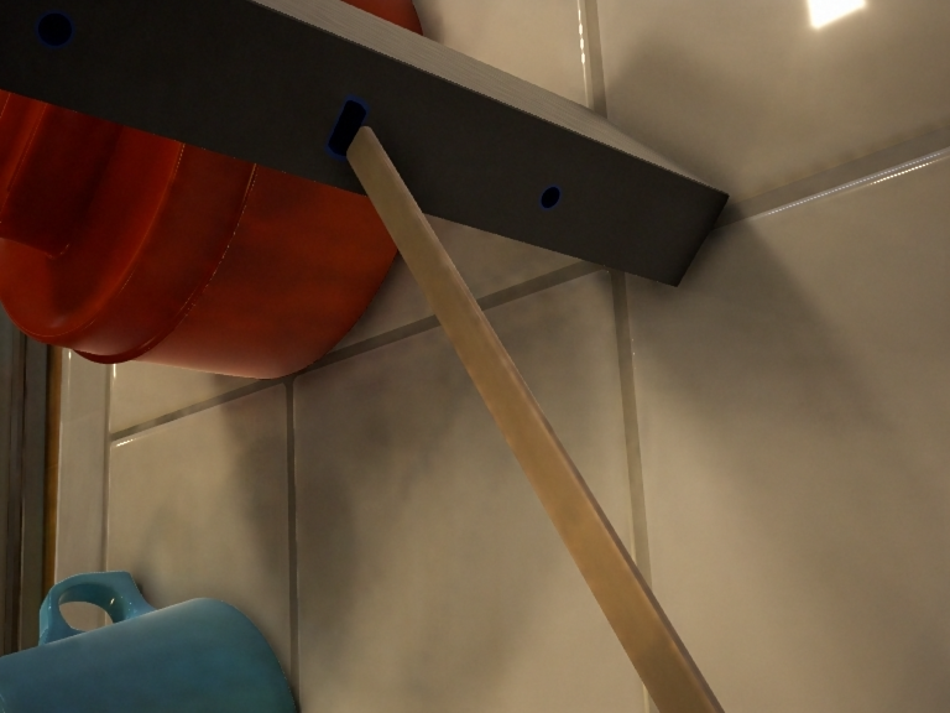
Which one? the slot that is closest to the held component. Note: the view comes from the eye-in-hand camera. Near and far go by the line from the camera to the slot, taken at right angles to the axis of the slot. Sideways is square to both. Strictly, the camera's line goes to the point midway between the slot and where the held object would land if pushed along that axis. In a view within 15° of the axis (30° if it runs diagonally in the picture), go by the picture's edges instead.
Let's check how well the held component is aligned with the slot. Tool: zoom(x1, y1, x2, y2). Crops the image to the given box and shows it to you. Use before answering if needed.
zoom(300, 80, 520, 300)
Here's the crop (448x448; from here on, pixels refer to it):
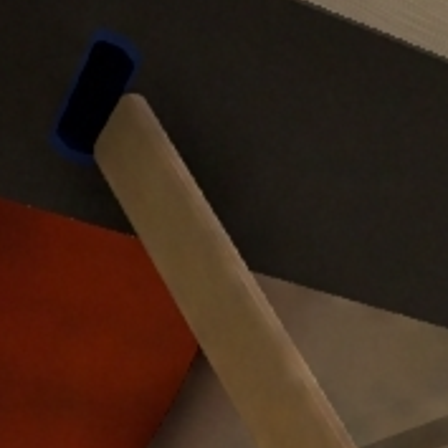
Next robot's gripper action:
Tilt the held component's rear end 13° up in the image, pivoting on its leading end. Roll it 2° clockwise, as seen from its rear end. Then slide it straight in.
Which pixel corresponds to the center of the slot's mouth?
[95, 98]
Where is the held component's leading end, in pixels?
[115, 122]
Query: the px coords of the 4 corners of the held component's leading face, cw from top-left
[126, 86], [142, 91], [105, 157], [88, 152]
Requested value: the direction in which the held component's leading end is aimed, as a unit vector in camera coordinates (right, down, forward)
[-0.39, -0.68, 0.61]
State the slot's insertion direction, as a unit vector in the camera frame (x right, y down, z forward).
[-0.53, -0.51, 0.67]
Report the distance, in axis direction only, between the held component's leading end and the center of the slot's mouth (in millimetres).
3
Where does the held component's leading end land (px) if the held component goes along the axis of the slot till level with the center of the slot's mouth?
[94, 104]
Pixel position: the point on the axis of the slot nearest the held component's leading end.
[117, 116]
